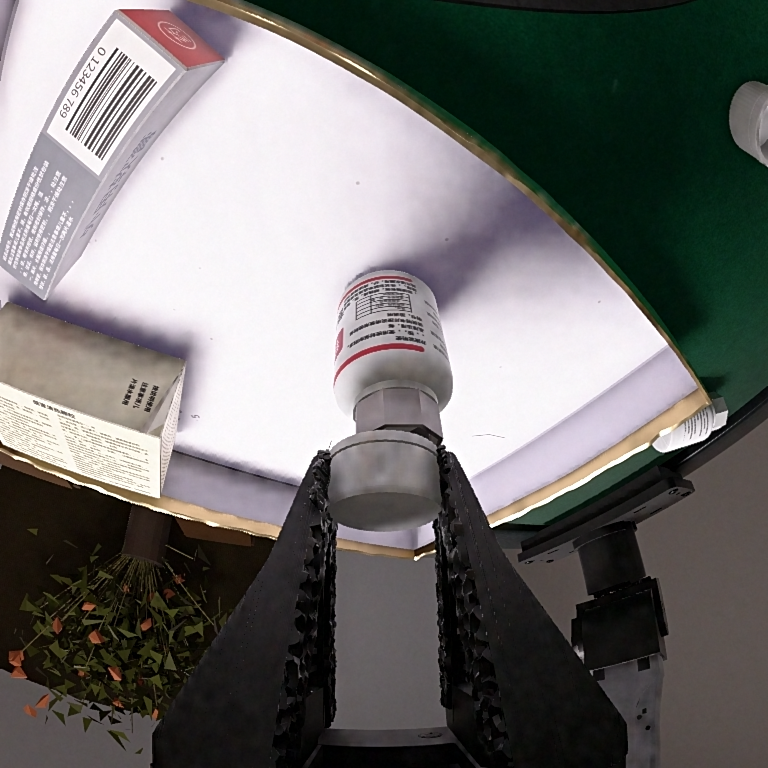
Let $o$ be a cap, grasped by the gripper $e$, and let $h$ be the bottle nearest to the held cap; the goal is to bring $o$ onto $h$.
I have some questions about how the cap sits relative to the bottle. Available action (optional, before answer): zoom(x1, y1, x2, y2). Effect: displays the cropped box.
zoom(300, 360, 500, 560)
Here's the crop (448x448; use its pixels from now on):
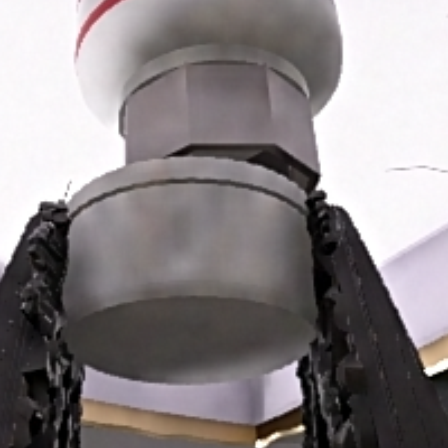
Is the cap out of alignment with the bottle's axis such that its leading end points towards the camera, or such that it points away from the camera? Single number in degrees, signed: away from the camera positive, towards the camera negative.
0
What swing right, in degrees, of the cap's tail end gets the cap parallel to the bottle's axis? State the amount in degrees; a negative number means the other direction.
2
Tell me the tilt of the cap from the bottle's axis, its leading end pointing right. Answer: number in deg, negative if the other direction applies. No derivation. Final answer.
2
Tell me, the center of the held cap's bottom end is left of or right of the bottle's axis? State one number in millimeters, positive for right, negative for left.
-4
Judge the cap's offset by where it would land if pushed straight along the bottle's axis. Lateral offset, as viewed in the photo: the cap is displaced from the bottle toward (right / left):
Left
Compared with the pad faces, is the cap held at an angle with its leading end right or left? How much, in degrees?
0 deg
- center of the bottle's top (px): (221, 197)
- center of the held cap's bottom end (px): (188, 224)
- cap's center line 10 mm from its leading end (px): (189, 302)
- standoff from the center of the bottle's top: 3 mm
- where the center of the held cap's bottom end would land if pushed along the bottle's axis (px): (186, 198)
